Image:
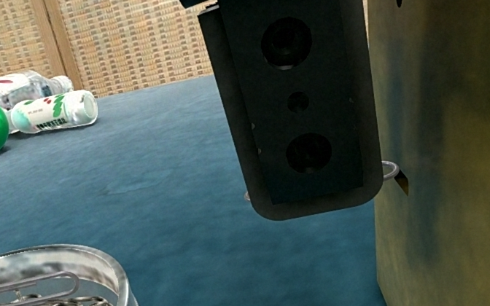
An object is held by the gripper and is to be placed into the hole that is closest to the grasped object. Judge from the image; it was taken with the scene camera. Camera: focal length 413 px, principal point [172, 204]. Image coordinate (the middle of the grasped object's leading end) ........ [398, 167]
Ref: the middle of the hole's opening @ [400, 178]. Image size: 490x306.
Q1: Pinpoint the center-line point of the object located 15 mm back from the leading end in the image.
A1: [314, 184]

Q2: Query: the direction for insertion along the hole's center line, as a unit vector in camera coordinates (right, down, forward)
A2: [0.96, -0.12, -0.27]

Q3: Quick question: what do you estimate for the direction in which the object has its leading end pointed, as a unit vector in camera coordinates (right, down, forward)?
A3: [0.94, -0.20, -0.29]

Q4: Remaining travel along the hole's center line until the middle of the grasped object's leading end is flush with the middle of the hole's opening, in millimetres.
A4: 1 mm

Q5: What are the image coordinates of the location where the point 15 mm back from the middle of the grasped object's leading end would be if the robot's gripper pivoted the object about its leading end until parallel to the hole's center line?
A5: [313, 178]

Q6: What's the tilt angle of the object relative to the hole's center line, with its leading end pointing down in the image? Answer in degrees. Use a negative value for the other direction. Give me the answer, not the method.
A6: -5

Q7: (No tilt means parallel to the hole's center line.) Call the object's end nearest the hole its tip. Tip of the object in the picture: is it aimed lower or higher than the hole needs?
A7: higher

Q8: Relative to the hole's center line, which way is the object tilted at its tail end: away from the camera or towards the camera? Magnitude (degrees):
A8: 1° away

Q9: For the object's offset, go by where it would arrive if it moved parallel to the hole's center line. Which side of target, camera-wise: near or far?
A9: Near.

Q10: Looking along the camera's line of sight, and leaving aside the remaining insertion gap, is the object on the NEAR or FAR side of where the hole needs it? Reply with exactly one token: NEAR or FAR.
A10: NEAR
